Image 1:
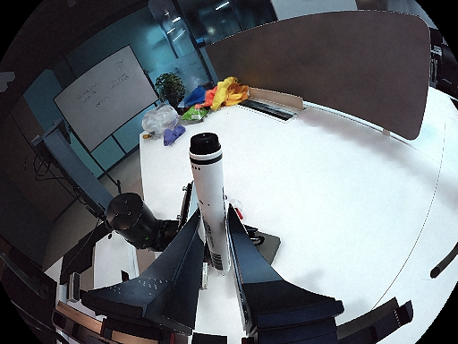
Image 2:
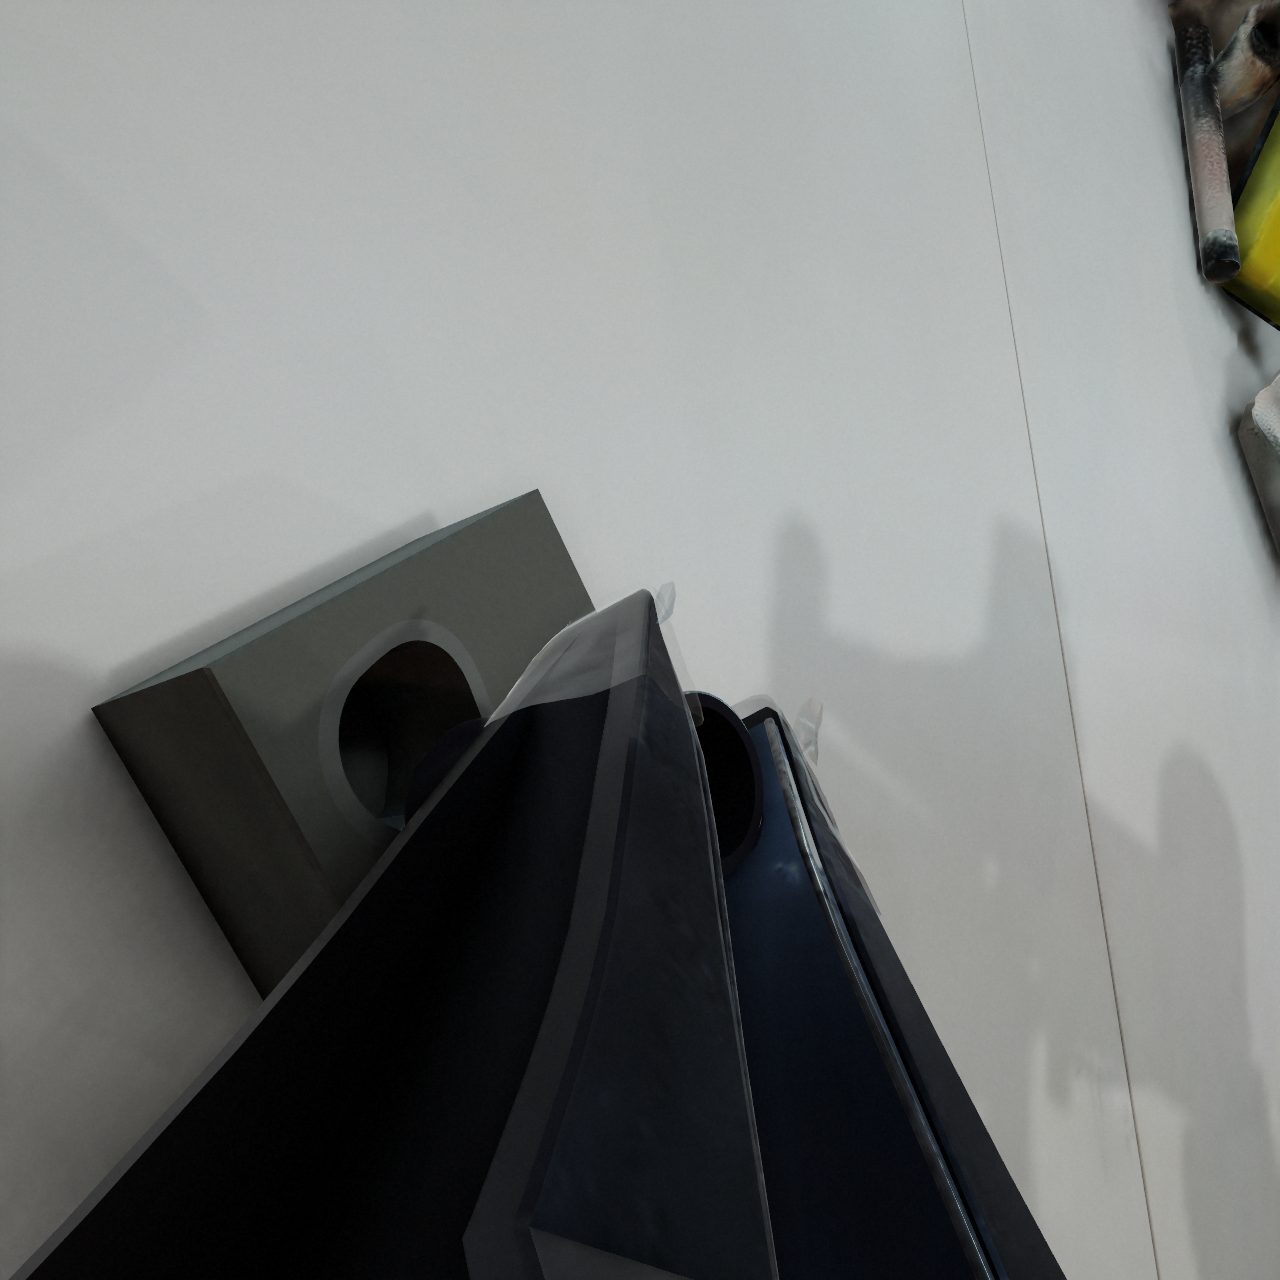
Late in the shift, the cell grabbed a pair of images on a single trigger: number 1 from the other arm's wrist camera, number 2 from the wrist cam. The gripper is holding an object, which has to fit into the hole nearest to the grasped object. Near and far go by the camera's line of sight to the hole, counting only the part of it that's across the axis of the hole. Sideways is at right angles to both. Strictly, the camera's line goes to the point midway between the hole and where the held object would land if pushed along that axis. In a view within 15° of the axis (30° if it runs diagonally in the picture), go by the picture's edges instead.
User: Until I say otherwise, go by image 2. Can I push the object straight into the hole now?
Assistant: No. Shift the object 7.9 mm up in the image. Then push it straight in.
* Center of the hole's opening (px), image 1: (259, 240)
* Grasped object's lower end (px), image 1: (254, 241)
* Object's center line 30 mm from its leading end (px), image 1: (250, 234)
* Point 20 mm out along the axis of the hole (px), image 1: (256, 235)
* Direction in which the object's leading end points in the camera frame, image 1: [0.35, 0.69, 0.63]
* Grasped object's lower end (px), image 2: (467, 806)
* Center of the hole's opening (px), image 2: (419, 734)
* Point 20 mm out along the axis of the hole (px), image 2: (551, 705)
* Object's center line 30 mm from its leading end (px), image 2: (703, 774)
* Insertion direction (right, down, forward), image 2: [-0.73, 0.19, 0.66]
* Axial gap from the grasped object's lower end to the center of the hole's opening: 6.8 mm
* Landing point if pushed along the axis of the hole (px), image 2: (425, 812)
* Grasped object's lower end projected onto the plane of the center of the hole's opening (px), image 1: (255, 243)
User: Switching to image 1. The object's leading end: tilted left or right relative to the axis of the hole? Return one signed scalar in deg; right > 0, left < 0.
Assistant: 0
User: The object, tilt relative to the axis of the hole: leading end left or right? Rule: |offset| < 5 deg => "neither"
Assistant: neither
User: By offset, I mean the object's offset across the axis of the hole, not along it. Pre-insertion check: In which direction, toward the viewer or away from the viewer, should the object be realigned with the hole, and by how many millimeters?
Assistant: Away from the viewer, 1.4 mm
